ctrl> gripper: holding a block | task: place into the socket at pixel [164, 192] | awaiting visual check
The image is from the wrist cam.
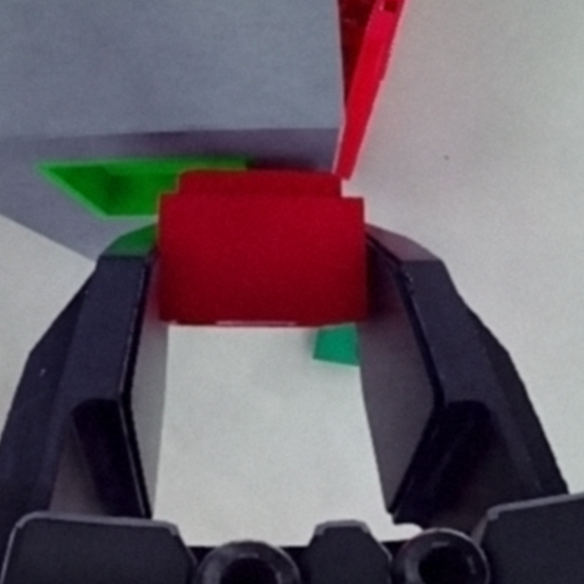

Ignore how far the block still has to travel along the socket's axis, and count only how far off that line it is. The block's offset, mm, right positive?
17.5 mm
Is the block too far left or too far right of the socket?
right
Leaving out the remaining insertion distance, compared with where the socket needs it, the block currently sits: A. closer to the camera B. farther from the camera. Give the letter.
A
